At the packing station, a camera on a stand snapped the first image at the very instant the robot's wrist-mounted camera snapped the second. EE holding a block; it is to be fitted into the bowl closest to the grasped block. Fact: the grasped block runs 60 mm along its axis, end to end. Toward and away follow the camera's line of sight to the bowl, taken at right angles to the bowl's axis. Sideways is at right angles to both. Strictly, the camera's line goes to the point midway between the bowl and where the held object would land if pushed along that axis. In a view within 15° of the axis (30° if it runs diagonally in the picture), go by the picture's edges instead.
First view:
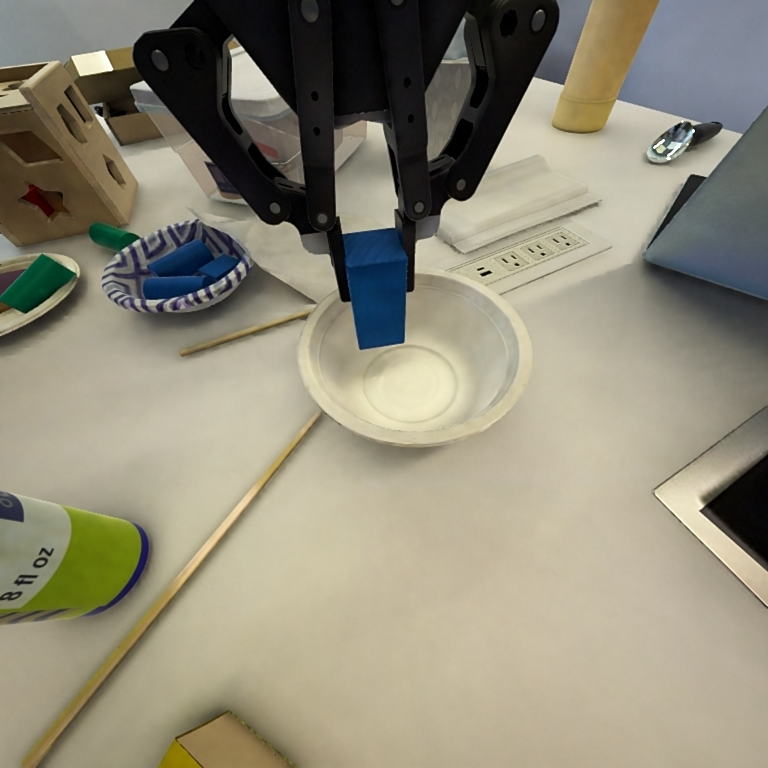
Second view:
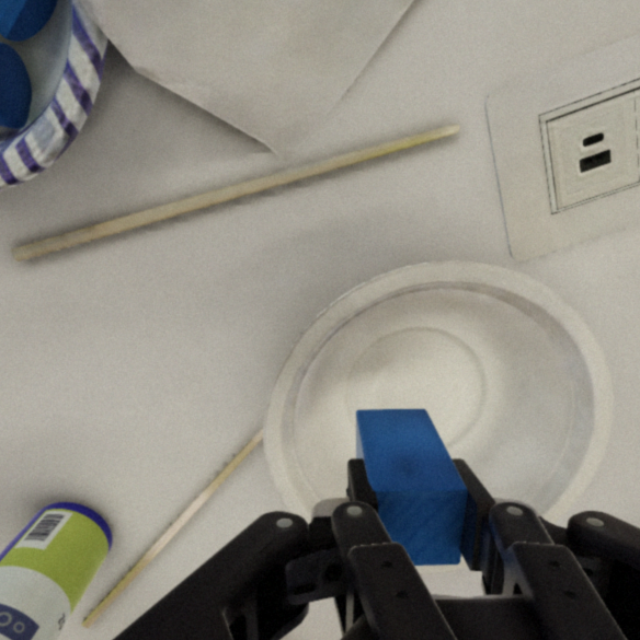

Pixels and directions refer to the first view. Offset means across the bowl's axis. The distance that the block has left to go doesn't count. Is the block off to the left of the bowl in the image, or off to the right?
It's off to the left.

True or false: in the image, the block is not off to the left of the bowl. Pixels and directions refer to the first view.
False

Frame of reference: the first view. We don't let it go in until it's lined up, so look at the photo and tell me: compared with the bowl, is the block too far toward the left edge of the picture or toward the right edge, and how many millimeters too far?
Toward the left edge, 22.8 mm
